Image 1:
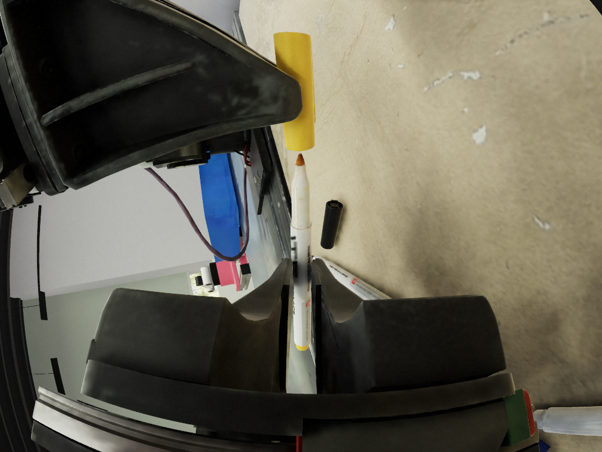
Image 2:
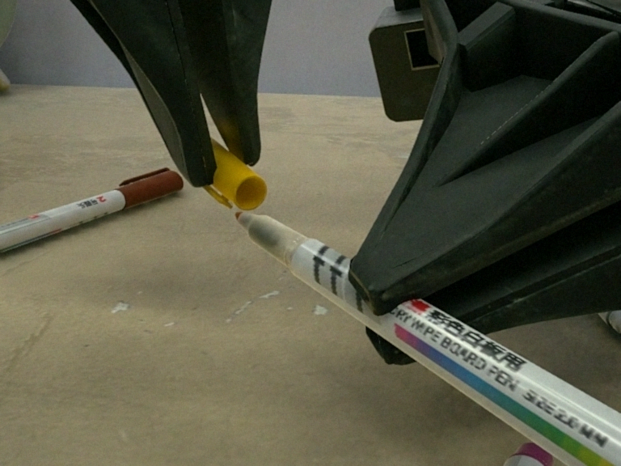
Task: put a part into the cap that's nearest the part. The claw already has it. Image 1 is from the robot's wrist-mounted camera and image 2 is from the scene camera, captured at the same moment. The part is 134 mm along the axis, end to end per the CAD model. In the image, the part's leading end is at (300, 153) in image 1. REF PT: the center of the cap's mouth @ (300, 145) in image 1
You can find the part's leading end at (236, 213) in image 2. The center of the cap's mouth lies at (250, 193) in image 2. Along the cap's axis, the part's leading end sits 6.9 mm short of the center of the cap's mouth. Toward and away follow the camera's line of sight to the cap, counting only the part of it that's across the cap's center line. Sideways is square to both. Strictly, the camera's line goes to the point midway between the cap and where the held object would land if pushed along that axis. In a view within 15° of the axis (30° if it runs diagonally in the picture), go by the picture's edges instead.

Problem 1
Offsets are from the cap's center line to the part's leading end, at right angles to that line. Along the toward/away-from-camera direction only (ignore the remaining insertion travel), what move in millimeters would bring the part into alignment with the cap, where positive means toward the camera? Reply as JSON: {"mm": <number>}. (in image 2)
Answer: {"mm": -4}
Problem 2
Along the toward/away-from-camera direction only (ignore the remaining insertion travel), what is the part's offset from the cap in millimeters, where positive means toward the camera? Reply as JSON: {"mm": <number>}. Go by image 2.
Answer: {"mm": 4}
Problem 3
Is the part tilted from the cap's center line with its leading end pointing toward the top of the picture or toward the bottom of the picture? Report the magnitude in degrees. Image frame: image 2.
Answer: Down, 6°
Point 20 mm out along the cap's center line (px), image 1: (304, 191)
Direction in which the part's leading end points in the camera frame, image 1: [-0.01, -0.83, -0.55]
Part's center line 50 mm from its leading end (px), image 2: (348, 284)
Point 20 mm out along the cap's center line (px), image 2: (284, 222)
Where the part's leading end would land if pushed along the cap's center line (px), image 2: (226, 204)
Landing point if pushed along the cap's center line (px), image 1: (299, 137)
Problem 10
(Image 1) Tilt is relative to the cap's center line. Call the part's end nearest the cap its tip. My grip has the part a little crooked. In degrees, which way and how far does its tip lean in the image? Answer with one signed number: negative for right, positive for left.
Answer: -4°
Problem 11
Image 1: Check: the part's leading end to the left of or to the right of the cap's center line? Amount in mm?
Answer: 0 mm
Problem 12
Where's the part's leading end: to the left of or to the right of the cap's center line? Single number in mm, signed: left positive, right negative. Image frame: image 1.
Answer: 0
